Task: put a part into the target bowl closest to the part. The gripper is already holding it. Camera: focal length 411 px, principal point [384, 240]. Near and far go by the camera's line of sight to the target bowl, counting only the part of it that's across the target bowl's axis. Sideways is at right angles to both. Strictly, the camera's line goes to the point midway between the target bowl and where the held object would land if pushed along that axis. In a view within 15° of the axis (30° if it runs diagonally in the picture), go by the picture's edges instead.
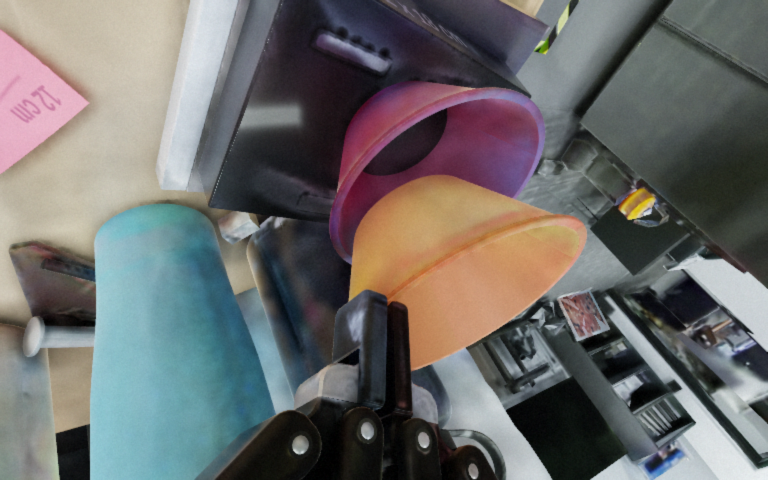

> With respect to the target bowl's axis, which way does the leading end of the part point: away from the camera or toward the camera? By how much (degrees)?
Toward, 1°
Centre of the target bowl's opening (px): [442, 197]
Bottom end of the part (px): [410, 219]
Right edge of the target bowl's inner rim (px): [537, 132]
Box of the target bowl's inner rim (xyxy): [339, 99, 537, 265]
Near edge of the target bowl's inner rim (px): [404, 130]
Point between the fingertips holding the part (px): [372, 307]
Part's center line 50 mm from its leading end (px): [460, 299]
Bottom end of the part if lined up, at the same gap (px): [443, 198]
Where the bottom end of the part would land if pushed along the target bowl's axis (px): [409, 217]
